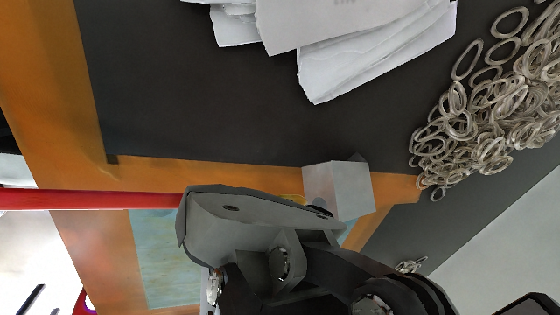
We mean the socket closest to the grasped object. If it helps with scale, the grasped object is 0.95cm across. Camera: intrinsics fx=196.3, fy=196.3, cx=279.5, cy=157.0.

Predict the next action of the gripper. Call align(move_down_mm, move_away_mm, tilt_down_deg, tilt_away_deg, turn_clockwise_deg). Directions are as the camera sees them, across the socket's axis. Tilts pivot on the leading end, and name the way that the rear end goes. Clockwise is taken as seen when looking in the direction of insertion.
align(4.8, -2.7, 6, 2, 0)
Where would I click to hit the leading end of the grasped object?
[307, 201]
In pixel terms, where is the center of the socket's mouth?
[319, 206]
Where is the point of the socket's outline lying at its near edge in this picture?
[326, 205]
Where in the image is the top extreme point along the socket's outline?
[317, 196]
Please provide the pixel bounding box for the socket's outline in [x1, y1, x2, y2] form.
[311, 196, 327, 216]
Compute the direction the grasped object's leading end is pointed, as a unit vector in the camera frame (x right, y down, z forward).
[0.74, 0.15, 0.65]
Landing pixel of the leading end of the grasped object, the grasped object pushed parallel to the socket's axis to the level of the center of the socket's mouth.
[315, 200]
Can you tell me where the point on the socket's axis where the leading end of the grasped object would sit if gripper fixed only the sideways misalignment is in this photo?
[312, 207]
